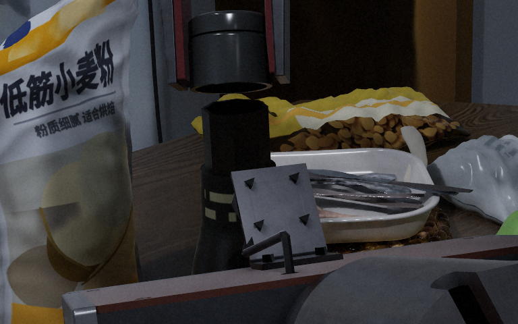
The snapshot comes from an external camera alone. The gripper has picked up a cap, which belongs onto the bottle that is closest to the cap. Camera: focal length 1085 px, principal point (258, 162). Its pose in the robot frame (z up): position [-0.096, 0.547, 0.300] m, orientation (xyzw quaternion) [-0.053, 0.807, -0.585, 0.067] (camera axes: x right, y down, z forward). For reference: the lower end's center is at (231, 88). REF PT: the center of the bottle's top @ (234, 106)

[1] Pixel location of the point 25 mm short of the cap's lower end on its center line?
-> (227, 23)
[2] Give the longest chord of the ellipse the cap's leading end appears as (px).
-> 82 px
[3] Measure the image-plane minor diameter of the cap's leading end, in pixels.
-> 11 px
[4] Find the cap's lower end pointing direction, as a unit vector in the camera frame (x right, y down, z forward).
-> [0.05, 1.00, -0.07]
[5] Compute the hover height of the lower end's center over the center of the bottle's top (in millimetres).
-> 8.9 mm
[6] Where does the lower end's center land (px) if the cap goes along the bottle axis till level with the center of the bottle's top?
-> (232, 110)
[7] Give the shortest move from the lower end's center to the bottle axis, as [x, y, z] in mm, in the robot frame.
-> [0.2, -5.8, 0.0]
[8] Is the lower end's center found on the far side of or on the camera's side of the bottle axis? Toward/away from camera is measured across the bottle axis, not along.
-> camera's side
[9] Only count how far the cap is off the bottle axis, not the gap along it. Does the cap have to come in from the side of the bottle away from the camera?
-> No
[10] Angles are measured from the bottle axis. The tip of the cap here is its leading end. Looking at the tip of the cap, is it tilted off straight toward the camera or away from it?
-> Toward
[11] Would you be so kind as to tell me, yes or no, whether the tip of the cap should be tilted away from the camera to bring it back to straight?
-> Yes
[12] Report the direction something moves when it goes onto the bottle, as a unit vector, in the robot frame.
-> [0.00, 0.00, -1.00]
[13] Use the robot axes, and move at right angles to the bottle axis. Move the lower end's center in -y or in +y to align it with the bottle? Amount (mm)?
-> -y, 5.8 mm
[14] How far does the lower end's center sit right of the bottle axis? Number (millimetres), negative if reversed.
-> -0.9
